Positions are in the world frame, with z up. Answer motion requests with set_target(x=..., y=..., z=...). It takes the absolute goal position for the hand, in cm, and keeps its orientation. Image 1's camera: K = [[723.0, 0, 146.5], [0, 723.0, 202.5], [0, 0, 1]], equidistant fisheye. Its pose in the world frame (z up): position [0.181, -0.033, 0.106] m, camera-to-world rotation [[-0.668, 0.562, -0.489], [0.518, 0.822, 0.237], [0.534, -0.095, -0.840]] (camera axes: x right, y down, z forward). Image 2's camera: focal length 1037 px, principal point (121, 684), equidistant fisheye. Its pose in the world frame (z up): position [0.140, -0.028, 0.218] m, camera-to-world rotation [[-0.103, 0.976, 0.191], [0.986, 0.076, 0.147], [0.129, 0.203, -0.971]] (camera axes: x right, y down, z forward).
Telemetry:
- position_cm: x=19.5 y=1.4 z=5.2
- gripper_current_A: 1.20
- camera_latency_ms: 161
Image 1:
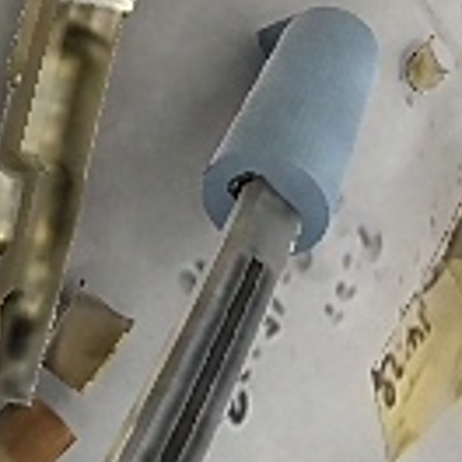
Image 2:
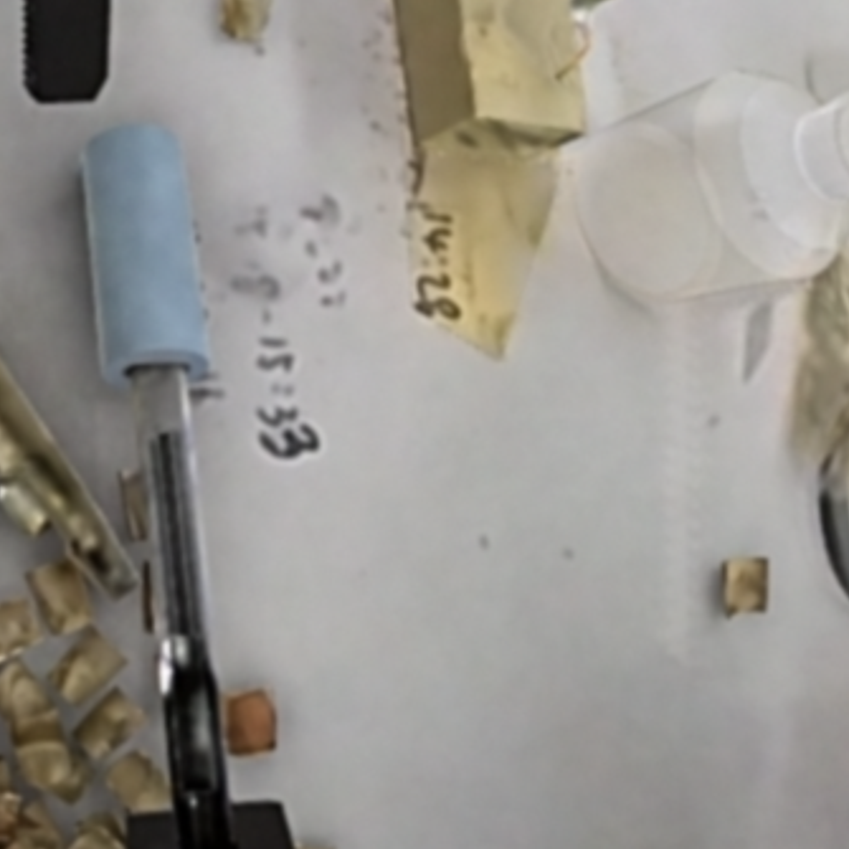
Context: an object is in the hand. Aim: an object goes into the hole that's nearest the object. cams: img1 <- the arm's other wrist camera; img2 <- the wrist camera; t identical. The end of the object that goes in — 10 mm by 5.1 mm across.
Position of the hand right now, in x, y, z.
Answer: x=19.5 y=1.4 z=5.2
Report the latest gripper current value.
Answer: 1.20 A
